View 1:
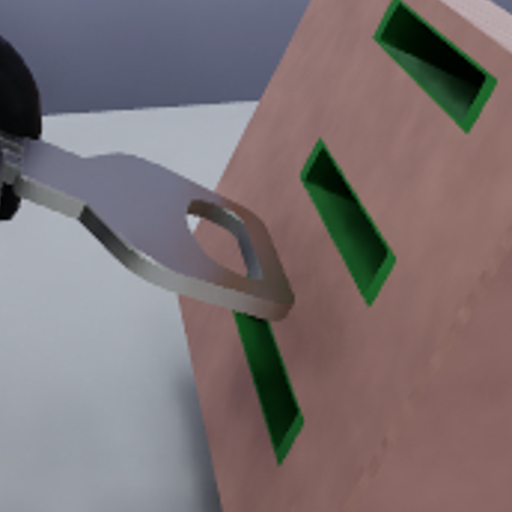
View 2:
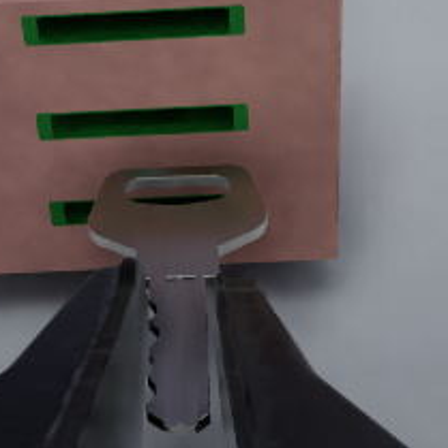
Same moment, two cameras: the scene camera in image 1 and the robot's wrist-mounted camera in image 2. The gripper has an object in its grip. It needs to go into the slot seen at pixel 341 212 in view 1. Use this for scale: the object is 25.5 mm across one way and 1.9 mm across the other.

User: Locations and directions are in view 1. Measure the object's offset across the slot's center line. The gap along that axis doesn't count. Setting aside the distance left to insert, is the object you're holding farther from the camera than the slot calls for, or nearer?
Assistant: Nearer

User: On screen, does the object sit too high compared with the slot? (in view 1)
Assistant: No

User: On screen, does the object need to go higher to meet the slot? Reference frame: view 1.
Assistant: Yes
